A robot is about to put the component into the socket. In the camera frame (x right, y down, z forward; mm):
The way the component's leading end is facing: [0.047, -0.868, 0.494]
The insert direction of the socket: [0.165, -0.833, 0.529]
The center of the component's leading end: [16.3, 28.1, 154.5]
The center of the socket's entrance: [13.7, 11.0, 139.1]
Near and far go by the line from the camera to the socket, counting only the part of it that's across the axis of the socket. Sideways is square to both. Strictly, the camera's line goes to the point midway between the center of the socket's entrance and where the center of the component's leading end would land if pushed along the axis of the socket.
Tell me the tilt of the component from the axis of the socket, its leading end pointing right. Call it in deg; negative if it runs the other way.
-6.7

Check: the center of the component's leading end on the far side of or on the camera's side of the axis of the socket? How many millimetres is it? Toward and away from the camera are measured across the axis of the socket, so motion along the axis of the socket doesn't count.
22.3 mm to the far side

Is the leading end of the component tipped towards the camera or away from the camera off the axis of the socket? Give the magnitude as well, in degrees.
3.0° towards
